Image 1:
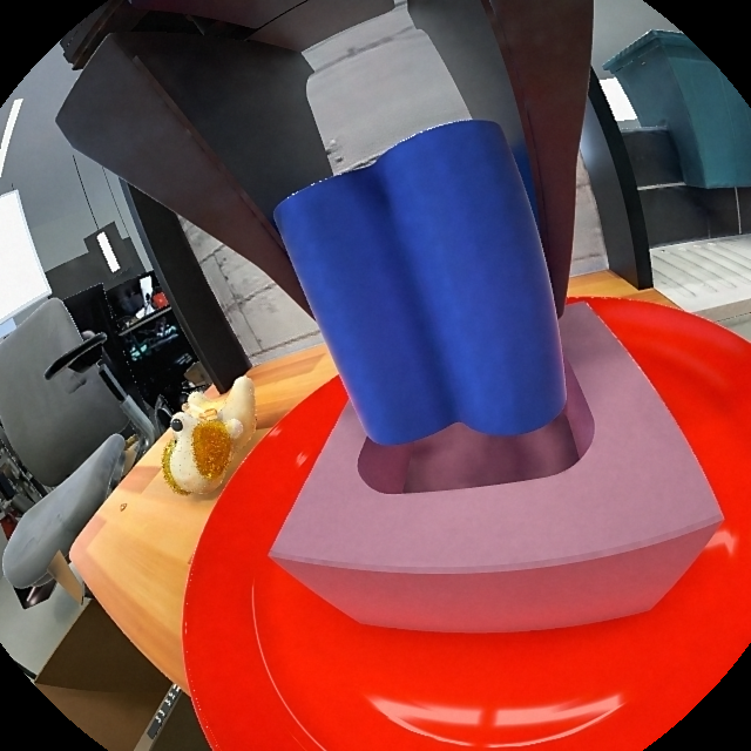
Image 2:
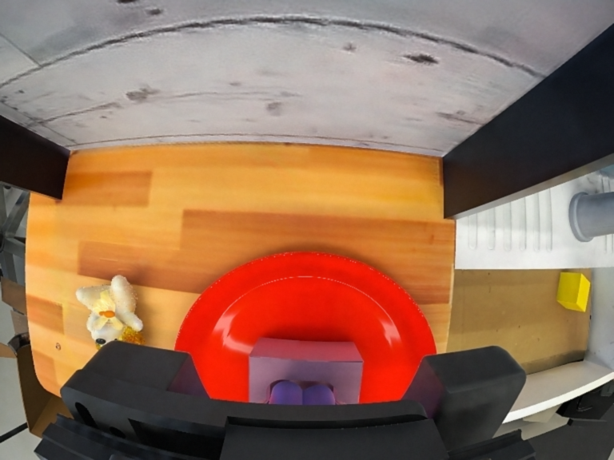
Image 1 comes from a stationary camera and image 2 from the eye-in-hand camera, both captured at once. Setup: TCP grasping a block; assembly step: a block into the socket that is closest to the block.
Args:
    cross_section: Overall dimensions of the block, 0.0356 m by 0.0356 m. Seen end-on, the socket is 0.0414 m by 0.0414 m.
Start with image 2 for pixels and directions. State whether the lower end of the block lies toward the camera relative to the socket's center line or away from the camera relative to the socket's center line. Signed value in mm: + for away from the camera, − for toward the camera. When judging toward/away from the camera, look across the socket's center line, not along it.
-2
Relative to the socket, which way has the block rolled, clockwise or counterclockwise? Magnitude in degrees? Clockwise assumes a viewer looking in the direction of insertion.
clockwise, 5°
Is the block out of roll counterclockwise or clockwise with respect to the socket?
clockwise
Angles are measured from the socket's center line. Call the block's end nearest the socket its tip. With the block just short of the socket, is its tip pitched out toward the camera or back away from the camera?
Back away from the camera
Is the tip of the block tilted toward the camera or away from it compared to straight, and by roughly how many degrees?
Away from the camera, 6°
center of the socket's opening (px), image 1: (470, 400)
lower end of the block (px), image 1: (466, 382)
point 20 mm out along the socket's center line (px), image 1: (439, 303)
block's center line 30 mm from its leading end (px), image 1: (417, 225)
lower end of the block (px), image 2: (300, 409)
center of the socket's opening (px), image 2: (300, 410)
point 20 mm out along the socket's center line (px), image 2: (300, 428)
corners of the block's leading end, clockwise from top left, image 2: (273, 378), (335, 385), (326, 436), (267, 429)
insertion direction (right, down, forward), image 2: [0.00, 0.07, 1.00]
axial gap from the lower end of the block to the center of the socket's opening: 3 mm
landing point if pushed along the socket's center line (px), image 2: (300, 407)
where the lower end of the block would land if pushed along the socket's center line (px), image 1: (470, 393)
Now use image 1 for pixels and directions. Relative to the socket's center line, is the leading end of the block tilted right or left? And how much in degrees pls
left, 2°
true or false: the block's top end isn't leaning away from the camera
false
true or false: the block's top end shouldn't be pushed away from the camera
true
